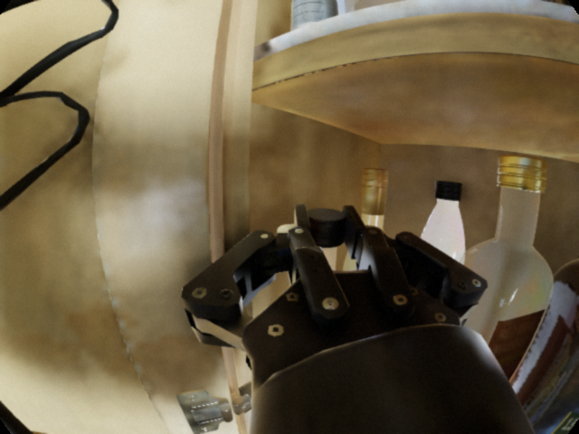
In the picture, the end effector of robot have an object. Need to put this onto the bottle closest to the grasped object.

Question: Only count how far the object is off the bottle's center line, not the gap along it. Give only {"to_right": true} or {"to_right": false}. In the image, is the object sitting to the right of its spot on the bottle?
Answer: {"to_right": true}
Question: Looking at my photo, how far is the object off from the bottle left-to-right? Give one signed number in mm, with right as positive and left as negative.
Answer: +2.2 mm
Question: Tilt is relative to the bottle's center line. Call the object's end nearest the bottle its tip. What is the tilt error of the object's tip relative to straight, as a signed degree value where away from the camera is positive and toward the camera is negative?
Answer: +8°
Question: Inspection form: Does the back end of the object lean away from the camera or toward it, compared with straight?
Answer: The back end leans 8° toward the camera.
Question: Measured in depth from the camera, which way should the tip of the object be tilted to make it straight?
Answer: Toward the camera
